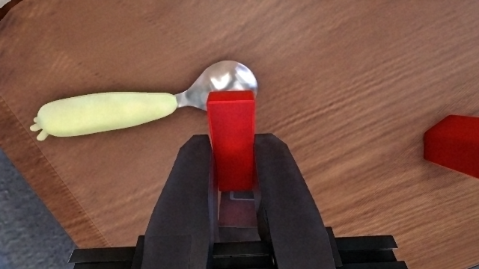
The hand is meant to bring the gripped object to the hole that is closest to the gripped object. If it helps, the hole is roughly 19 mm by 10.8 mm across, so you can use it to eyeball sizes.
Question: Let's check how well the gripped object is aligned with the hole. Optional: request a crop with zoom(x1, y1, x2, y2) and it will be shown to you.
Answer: zoom(160, 60, 320, 220)
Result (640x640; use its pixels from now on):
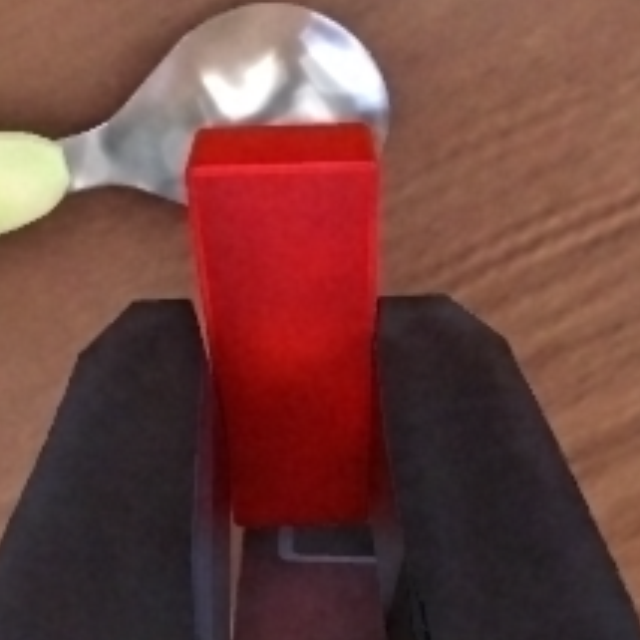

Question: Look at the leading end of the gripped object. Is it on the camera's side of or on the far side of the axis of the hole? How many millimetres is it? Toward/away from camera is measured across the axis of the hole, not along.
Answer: Camera's side, 0.8 mm

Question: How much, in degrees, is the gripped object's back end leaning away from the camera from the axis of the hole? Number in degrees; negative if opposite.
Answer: -8

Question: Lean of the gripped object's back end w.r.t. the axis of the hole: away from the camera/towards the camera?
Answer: Towards

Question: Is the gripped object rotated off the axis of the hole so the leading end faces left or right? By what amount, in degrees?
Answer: Right, 4°

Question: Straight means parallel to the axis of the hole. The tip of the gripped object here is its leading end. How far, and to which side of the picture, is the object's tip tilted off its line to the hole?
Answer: 4° to the right

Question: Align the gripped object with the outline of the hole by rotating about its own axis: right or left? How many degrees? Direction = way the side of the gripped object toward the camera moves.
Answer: Left, 1°

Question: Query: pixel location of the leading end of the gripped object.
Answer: [301, 500]

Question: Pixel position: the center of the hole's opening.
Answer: [366, 523]

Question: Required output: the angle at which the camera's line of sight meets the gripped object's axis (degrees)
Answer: 38°

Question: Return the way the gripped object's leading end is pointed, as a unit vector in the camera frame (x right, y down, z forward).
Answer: [0.02, 0.80, 0.60]

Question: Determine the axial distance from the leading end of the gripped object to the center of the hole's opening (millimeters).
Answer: 3.7 mm

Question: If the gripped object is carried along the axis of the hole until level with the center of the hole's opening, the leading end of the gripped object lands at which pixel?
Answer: [300, 521]

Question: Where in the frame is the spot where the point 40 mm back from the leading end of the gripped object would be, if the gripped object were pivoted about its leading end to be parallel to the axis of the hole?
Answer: [319, 204]
